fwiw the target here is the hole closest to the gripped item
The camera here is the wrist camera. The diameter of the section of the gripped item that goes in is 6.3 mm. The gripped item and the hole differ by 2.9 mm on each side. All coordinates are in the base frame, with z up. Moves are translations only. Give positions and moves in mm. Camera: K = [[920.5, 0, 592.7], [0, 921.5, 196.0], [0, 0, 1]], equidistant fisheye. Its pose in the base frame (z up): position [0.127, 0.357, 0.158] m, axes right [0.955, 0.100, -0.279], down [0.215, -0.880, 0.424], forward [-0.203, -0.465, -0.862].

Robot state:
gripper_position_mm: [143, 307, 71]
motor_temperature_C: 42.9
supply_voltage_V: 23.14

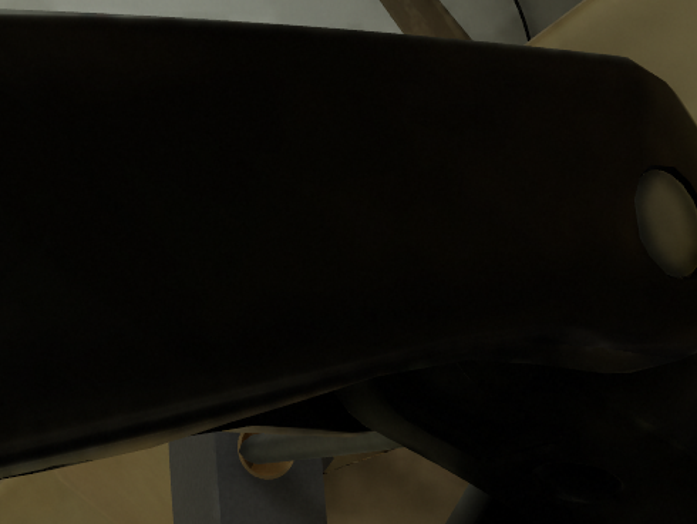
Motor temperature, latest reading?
42.9 C
